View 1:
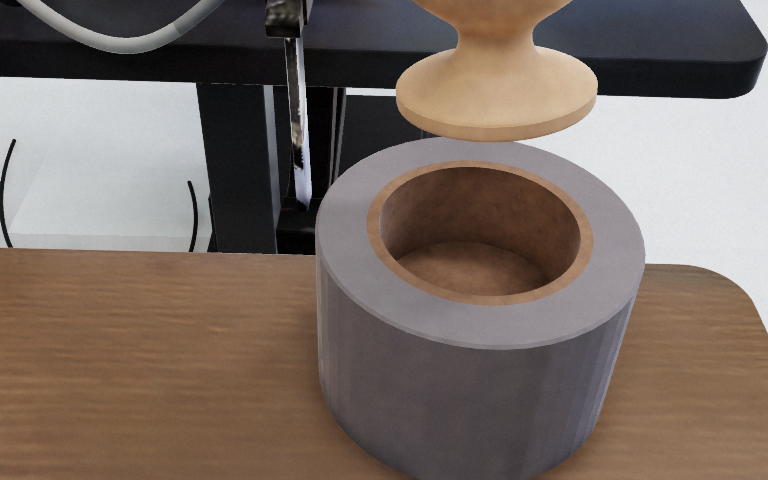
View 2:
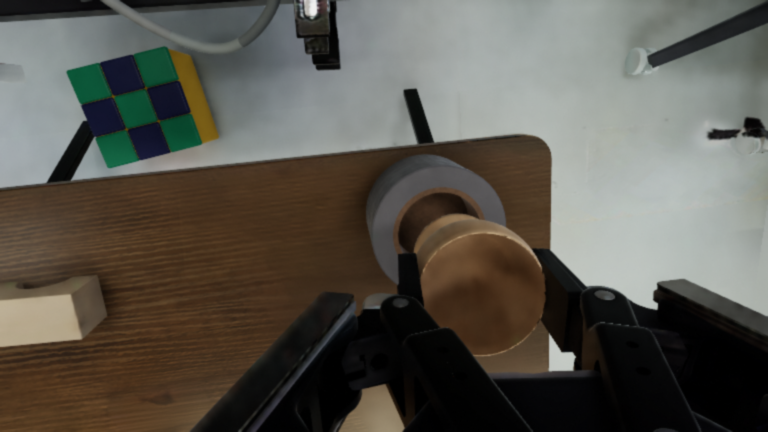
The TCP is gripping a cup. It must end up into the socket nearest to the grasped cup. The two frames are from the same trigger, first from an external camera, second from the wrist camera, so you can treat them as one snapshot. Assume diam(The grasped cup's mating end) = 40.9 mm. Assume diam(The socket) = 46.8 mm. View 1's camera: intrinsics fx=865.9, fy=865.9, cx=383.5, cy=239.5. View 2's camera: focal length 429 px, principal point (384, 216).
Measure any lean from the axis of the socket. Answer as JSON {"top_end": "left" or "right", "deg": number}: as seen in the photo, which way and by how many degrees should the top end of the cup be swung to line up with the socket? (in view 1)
{"top_end": "right", "deg": 7}
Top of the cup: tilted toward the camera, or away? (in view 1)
Away
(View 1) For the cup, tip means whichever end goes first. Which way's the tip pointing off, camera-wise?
Toward the camera.
